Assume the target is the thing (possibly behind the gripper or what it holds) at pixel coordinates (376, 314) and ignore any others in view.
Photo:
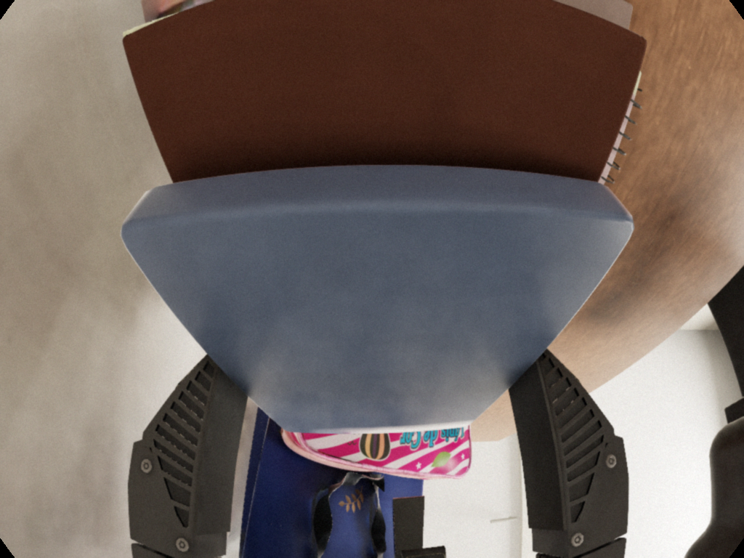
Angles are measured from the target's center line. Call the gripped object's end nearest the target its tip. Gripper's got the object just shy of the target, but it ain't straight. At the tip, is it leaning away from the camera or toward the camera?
Away
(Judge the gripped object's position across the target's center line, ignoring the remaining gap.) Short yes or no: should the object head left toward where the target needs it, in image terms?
Yes
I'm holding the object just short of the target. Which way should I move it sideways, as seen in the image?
Left.
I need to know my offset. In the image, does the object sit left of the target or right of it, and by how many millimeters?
Right of it, 2.1 mm
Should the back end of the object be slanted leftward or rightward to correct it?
It should be slanted leftward.
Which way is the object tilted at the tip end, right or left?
Left
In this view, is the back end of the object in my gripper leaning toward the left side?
No
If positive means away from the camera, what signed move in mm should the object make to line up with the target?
-10.4 mm
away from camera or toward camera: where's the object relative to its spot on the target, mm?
away from camera, 10.4 mm
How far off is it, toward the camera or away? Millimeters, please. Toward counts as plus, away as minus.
-10.4 mm
